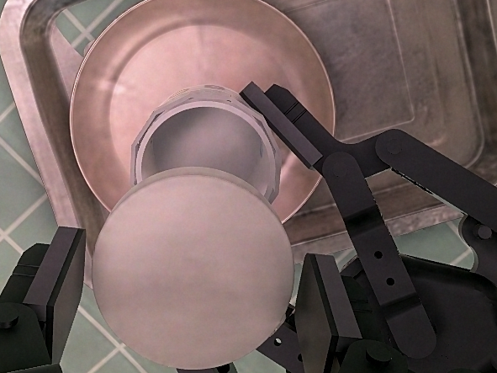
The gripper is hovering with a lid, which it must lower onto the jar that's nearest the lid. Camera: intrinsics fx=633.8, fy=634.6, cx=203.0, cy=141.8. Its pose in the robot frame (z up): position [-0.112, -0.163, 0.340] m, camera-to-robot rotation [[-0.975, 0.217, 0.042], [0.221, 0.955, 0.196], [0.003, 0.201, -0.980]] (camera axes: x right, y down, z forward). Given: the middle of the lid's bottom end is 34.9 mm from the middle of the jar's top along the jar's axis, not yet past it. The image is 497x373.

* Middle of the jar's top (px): (205, 170)
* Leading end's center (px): (199, 264)
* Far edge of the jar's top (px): (205, 237)
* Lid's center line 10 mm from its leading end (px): (199, 277)
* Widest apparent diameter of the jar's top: 140 px
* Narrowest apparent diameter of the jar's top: 135 px
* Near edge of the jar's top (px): (205, 100)
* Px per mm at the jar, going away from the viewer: 3.0
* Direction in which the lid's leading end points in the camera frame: [0.00, -0.15, 0.99]
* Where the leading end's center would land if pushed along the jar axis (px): (199, 223)

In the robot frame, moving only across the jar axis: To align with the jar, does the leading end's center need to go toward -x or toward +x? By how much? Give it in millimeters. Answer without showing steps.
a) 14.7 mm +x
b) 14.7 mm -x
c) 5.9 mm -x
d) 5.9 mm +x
c

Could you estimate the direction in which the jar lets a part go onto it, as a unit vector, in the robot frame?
[0.00, 0.00, -1.00]

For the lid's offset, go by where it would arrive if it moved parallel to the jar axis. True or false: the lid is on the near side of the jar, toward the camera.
False

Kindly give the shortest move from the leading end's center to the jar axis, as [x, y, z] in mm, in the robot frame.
[-5.9, -17.2, 0.0]
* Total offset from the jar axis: 18.2 mm
